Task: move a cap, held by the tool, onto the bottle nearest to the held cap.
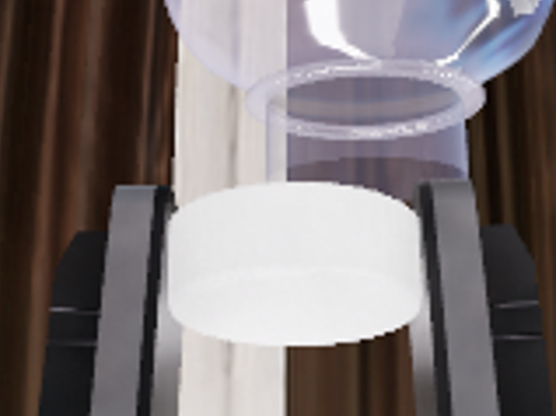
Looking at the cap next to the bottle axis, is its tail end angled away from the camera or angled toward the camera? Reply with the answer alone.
Toward
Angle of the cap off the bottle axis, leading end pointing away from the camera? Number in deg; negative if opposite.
10.6
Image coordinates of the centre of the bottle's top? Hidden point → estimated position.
(364, 108)
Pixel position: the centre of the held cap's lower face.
(294, 231)
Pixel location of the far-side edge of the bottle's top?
(361, 140)
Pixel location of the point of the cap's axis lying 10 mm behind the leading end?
(294, 307)
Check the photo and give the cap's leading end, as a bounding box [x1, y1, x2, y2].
[167, 180, 420, 272]
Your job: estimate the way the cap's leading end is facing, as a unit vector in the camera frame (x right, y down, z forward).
[0.00, -0.86, 0.51]
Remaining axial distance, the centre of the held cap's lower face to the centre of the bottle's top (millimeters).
15.7 mm
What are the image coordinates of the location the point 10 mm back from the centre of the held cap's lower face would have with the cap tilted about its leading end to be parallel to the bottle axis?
(294, 310)
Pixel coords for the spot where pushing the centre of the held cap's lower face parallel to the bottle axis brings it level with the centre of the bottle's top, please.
(293, 111)
